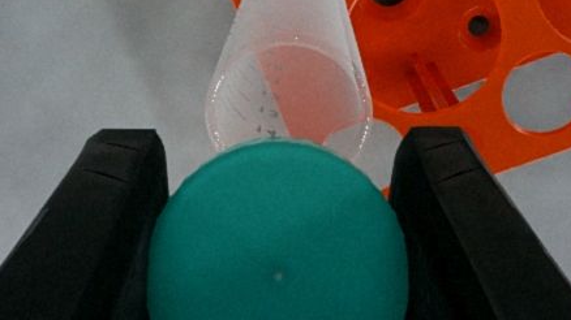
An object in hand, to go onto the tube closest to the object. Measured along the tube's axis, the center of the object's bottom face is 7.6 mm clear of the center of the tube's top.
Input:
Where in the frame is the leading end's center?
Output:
(278, 253)

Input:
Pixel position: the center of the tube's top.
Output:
(288, 115)

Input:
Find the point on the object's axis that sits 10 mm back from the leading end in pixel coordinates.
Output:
(277, 275)

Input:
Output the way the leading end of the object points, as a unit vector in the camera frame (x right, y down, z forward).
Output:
[-0.01, 0.12, 0.99]

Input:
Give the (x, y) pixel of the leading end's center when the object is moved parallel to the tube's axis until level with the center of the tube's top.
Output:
(280, 211)

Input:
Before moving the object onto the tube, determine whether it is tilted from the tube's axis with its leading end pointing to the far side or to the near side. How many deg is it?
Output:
Far side, 23°

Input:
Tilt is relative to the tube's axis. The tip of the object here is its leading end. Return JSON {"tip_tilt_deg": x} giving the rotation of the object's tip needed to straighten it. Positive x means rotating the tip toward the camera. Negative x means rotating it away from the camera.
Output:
{"tip_tilt_deg": 23}

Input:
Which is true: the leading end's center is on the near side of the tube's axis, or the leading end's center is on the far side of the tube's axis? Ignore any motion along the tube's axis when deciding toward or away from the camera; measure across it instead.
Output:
Far side

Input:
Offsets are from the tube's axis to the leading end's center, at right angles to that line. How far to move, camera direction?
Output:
11 mm toward the camera.

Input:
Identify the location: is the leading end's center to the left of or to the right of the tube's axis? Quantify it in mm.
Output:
0 mm

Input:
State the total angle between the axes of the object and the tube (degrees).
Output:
23°
